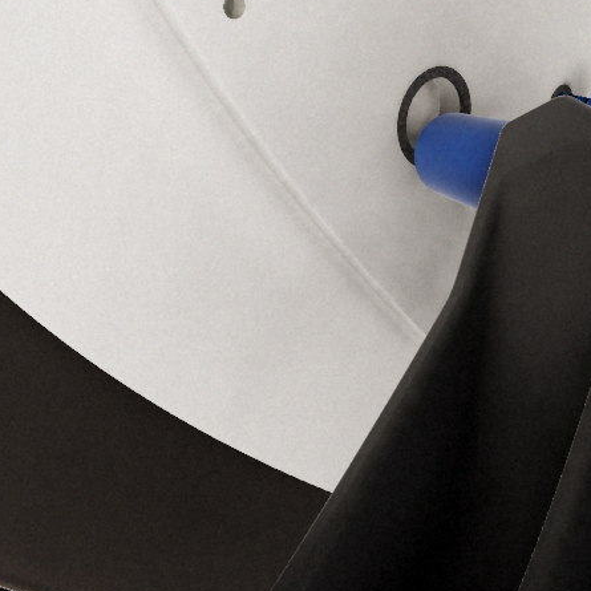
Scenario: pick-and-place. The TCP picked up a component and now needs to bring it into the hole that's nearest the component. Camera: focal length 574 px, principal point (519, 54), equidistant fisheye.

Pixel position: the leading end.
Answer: (451, 154)
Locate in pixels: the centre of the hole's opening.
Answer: (436, 118)
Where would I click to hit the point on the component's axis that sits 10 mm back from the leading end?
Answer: (478, 161)
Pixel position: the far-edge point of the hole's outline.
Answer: (461, 126)
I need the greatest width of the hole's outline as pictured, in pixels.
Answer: 82
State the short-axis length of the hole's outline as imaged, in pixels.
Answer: 55
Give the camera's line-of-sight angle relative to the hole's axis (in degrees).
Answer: 48
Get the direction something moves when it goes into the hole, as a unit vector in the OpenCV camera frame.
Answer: [-0.80, -0.13, 0.58]
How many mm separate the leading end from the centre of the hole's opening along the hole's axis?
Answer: 9.7 mm
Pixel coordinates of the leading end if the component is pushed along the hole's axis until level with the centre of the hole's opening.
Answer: (416, 142)
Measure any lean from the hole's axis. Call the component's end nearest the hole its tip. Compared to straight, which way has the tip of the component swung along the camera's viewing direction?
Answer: Away from the camera
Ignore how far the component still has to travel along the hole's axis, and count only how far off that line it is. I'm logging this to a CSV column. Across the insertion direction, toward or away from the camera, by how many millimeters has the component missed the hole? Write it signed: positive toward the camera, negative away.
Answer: 3.7
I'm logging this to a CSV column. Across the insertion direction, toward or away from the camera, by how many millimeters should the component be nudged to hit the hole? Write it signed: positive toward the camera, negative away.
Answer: -3.7
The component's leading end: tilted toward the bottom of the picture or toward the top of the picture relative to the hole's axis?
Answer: Down
